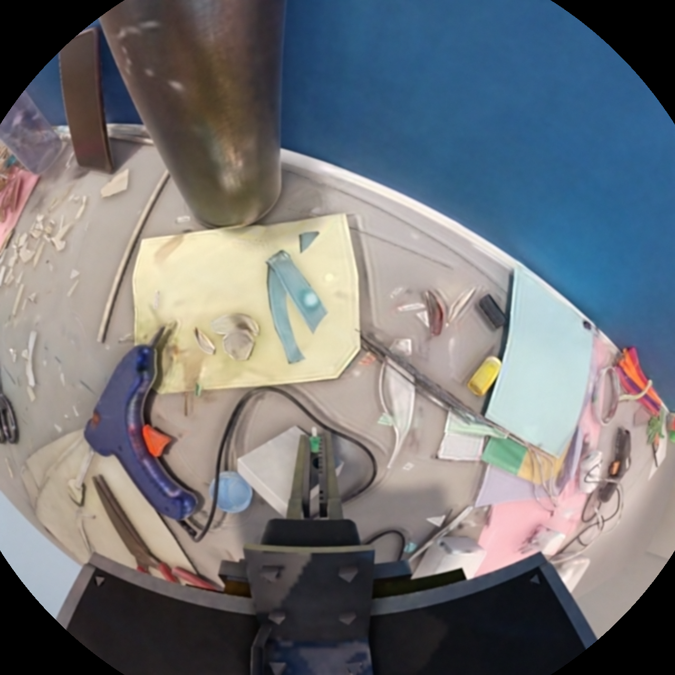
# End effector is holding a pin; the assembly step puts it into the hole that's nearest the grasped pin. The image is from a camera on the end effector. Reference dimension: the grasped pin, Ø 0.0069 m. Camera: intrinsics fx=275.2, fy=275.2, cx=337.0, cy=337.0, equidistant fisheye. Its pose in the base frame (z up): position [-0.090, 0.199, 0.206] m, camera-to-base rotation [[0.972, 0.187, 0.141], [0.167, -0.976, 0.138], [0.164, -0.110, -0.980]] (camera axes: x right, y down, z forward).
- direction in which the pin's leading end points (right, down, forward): [0.02, 0.96, 0.27]
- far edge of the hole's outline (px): x=321, y=458
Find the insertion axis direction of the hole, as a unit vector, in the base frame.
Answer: [0.00, -0.84, -0.54]
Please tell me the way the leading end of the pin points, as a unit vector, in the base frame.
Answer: [0.24, -0.90, -0.37]
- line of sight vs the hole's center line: 39°
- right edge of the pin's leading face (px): x=321, y=450
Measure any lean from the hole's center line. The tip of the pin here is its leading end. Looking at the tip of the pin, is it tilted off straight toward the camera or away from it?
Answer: Toward
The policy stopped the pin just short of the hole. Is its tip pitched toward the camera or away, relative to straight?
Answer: Its tip is pitched toward the camera.
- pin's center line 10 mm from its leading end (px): x=314, y=436
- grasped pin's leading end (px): x=315, y=449
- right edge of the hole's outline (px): x=326, y=465
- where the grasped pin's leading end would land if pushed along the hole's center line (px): x=312, y=460
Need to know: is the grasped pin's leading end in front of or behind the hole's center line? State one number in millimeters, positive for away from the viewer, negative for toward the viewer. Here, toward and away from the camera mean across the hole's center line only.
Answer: 1
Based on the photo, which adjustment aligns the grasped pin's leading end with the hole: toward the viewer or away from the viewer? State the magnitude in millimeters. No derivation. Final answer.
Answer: 1 mm toward
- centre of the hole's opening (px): x=320, y=463
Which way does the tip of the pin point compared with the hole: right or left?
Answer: Right
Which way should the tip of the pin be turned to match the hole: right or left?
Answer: Left
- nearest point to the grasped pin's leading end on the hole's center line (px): x=323, y=453
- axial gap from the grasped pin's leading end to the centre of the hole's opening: 11 mm
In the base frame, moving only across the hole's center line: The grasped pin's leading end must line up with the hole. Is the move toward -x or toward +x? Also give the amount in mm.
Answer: 5 mm +x
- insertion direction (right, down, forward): [-0.23, 0.88, 0.41]
